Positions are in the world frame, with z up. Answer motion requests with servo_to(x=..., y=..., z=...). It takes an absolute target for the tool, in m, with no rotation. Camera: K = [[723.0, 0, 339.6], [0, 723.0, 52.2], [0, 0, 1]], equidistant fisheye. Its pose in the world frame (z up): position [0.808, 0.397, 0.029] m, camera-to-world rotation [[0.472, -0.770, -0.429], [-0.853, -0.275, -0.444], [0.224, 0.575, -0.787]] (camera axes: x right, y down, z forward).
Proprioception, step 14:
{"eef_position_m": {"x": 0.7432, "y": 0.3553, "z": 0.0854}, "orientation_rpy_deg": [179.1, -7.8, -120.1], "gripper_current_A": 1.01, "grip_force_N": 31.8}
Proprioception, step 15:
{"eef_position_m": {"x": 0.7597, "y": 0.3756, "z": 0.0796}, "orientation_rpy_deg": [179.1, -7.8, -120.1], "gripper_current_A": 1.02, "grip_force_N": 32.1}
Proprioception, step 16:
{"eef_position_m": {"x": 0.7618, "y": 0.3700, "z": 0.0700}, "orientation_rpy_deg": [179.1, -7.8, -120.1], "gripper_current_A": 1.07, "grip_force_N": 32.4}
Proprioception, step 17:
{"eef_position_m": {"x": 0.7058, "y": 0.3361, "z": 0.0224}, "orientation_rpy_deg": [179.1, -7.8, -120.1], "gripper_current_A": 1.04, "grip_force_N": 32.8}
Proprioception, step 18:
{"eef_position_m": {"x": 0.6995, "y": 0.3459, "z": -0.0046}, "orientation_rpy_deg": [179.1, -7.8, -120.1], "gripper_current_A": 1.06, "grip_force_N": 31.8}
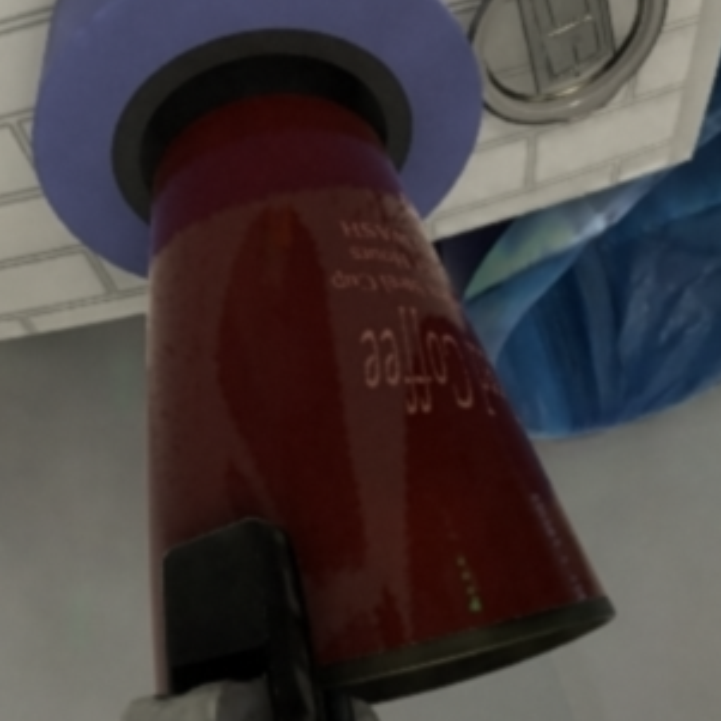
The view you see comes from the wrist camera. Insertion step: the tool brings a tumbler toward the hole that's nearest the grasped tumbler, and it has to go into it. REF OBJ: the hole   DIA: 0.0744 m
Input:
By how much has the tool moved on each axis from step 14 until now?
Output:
{"x": -0.0437, "y": -0.0094, "z": -0.0900}

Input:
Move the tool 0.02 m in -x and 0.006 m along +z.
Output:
servo_to(x=0.6795, y=0.3459, z=0.0014)
